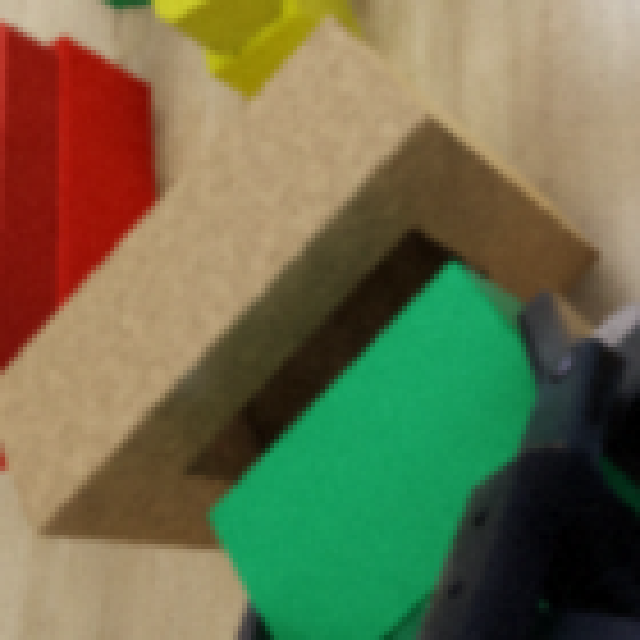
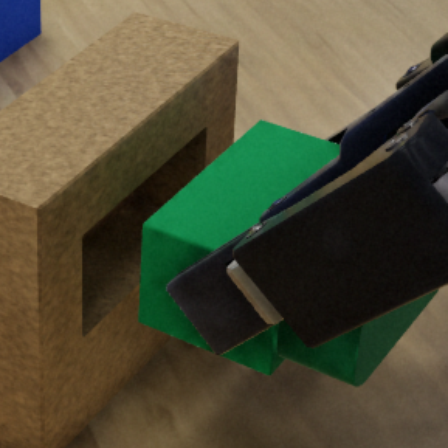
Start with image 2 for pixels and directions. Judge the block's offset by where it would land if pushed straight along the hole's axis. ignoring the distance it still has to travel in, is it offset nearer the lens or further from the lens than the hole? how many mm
nearer the lens, 1.5 mm
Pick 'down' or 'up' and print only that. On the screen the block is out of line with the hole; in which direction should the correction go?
down
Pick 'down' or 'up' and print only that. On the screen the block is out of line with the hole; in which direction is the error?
up
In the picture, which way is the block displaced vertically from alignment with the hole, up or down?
Up
